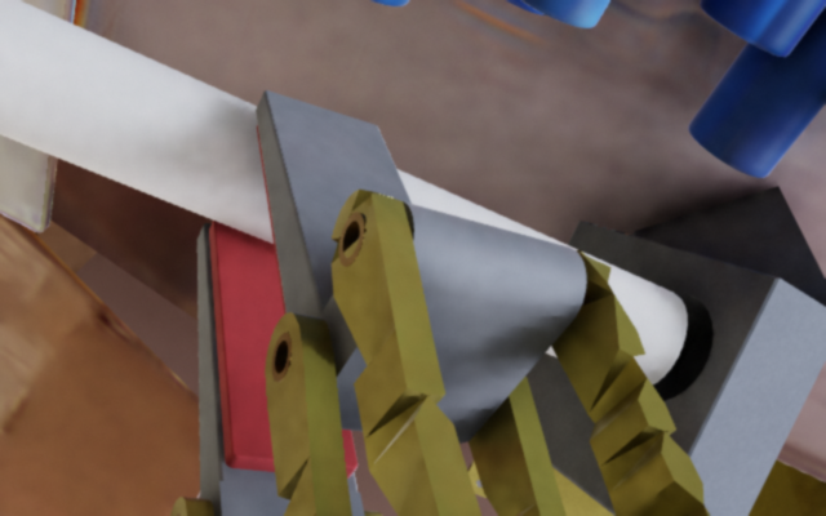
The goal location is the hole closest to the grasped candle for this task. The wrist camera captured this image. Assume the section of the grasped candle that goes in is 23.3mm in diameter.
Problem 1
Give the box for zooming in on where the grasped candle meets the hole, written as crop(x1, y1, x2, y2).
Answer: crop(530, 220, 760, 450)
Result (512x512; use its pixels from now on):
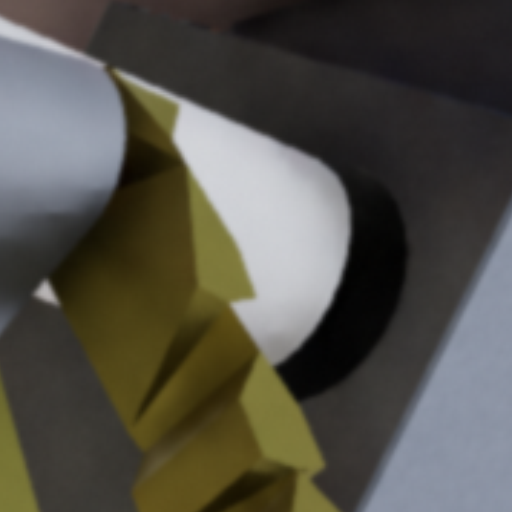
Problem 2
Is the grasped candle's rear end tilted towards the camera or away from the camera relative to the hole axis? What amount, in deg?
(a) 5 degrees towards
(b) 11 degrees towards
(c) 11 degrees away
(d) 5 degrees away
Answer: c
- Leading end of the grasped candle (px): (276, 267)
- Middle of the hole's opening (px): (298, 280)
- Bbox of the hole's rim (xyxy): [200, 162, 406, 404]
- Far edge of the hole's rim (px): (219, 240)
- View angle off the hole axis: 45 degrees
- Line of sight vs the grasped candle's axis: 57 degrees
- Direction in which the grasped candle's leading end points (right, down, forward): [0.89, 0.37, 0.28]
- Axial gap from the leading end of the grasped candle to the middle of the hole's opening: 2.9 mm
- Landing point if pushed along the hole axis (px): (295, 277)
